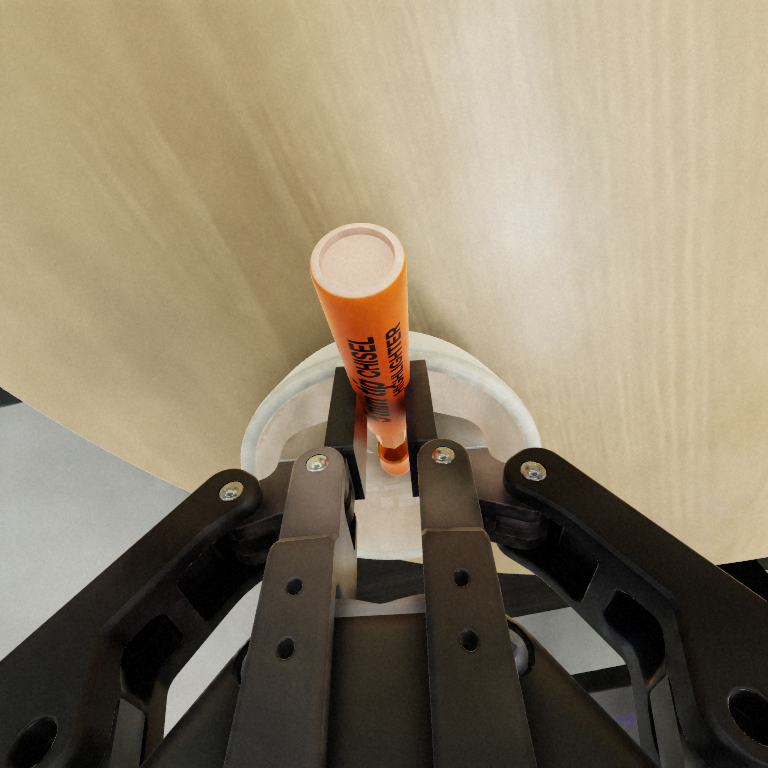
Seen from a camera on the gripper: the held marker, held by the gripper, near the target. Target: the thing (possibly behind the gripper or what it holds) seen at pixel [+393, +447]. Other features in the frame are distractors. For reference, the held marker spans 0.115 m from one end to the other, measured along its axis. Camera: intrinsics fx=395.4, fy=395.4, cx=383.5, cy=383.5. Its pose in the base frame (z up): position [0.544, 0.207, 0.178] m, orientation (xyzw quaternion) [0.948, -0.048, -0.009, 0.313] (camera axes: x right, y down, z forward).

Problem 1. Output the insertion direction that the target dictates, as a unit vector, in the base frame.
[0.00, -0.86, -0.50]
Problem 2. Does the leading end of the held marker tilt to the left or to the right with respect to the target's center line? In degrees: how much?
0 deg
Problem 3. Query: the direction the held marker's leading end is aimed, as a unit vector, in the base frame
[-0.01, -0.86, -0.50]
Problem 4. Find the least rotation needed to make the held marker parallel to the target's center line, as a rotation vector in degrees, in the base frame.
[0, 0, 0]
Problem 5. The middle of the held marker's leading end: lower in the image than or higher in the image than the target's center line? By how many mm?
lower, 2 mm
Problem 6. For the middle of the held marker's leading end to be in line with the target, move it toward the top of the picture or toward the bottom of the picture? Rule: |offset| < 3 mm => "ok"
ok
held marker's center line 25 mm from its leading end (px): (388, 416)
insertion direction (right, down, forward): [0.08, 0.39, 0.92]
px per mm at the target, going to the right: 1.9
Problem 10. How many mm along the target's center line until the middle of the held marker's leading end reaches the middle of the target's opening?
Hard to tell when looking along the axis: roughly 22 to 44 mm. A side view would help.
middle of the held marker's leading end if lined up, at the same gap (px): (389, 430)
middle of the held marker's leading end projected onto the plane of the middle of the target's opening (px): (394, 450)
